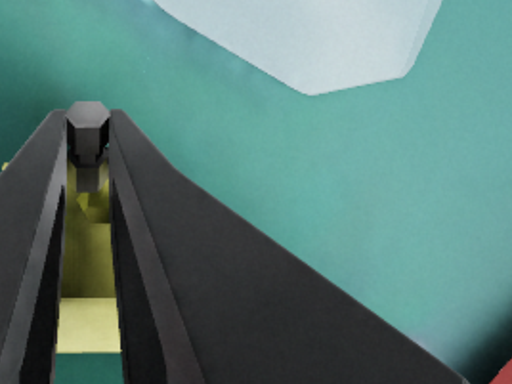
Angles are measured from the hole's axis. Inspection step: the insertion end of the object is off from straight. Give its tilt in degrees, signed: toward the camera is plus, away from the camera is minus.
8°
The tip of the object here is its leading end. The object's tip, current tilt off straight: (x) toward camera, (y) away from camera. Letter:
x
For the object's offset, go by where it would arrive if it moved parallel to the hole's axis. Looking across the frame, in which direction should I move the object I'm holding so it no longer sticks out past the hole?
To the right.
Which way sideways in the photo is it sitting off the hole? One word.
left
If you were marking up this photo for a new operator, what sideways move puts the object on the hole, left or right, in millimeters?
Right, 4.7 mm
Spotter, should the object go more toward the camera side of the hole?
Yes
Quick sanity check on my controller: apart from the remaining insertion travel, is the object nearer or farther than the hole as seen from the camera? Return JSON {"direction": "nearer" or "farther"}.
{"direction": "farther"}
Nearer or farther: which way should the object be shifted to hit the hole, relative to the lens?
Nearer
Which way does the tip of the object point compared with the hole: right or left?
Right
